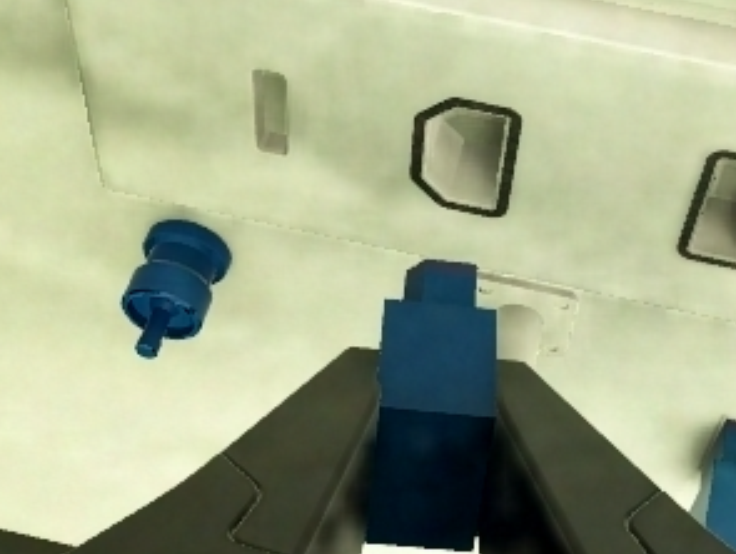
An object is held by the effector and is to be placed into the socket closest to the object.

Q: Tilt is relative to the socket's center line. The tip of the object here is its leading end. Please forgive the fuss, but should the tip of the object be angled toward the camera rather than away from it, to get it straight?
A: Yes
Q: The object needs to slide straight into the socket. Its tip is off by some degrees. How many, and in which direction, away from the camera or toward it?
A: 15 degrees, away from the camera.
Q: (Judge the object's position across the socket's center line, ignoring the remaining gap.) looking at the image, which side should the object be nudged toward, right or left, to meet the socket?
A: left
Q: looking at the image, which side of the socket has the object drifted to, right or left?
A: right
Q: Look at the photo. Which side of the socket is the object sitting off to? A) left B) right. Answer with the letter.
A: B
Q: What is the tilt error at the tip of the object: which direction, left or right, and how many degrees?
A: Left, 8°
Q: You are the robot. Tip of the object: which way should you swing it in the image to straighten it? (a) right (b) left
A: a
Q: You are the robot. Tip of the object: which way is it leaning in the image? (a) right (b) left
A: b
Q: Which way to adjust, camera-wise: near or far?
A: Far.
